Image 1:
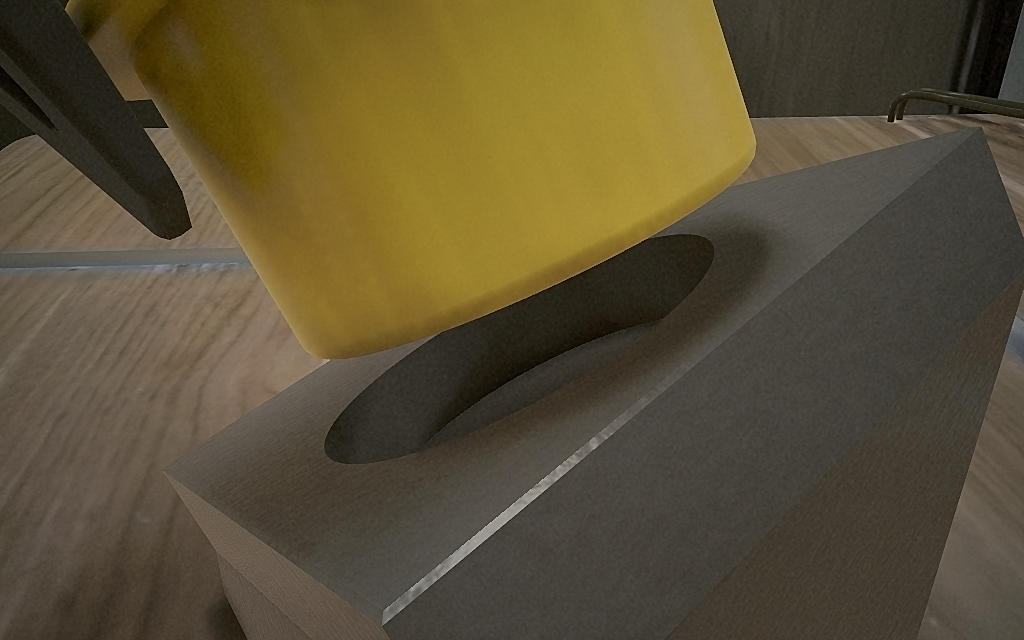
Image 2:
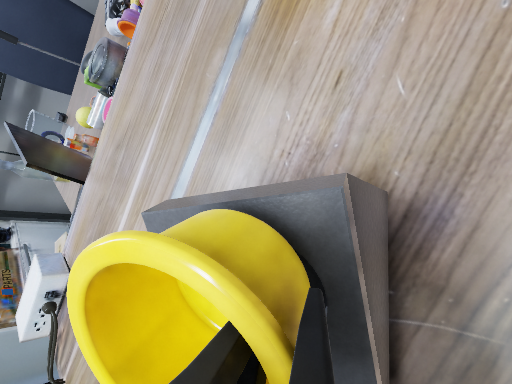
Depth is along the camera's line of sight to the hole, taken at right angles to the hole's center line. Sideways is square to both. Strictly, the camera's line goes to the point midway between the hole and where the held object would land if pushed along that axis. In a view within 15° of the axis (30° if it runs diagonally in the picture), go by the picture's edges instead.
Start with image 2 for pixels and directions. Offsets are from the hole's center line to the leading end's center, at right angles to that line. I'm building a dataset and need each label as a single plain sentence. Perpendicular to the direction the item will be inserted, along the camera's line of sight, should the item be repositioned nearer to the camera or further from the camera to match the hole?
It should be repositioned further from the camera.
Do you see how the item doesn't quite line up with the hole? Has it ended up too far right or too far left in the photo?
It's ended up too far left.
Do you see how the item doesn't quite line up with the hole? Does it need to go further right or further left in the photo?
It needs to go further right.
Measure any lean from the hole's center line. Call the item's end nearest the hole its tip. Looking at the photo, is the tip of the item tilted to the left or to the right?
To the right.
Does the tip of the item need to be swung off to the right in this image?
No.
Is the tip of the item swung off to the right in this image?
Yes.
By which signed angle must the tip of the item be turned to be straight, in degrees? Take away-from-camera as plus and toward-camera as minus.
+2°
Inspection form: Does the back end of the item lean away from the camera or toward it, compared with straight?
The back end leans 2° away from the camera.
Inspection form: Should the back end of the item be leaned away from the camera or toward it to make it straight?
The back end should be leaned 2° toward the camera.
